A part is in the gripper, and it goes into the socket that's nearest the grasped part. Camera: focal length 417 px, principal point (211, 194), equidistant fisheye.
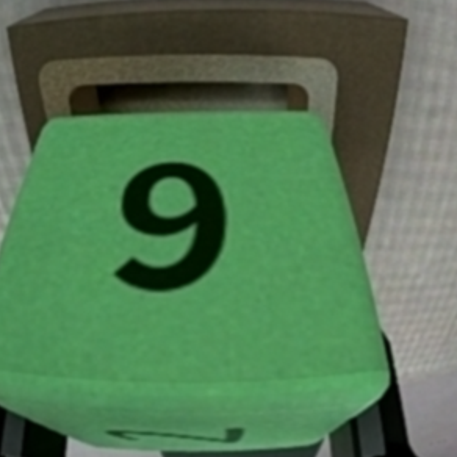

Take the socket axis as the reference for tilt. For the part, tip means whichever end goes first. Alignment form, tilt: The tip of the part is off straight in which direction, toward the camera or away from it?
The tip is off straight by 15.7° toward the camera.
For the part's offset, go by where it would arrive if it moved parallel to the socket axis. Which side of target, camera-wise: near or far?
Near.
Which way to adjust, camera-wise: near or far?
Far.
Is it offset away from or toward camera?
Toward
